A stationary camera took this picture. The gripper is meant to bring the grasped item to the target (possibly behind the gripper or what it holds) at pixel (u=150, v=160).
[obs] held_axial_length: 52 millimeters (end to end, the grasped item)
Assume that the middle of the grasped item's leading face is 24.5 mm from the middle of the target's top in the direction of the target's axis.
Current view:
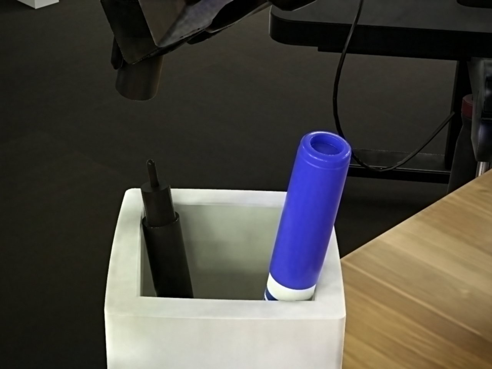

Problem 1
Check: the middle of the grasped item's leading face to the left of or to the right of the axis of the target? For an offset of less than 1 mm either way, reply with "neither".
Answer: Left

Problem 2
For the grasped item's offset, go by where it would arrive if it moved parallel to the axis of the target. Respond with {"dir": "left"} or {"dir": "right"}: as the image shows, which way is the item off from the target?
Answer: {"dir": "left"}

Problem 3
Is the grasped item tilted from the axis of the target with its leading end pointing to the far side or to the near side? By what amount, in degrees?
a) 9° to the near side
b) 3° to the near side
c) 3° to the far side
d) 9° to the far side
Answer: d

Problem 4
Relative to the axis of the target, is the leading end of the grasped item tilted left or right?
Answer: Left

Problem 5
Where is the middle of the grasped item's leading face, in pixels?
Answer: (135, 89)

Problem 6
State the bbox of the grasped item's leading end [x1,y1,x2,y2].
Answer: [114, 76, 156, 101]

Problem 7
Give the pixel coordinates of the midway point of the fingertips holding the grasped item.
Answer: (159, 18)

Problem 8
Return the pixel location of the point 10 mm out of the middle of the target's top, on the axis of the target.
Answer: (150, 130)

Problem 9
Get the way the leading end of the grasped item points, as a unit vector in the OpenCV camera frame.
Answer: [-0.21, 0.76, 0.61]

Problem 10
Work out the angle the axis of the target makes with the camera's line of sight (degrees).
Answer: 61°

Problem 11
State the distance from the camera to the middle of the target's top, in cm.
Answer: 32.6 cm

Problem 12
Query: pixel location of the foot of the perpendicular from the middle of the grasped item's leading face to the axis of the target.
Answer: (149, 87)

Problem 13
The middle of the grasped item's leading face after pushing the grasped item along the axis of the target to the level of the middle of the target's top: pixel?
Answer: (137, 162)
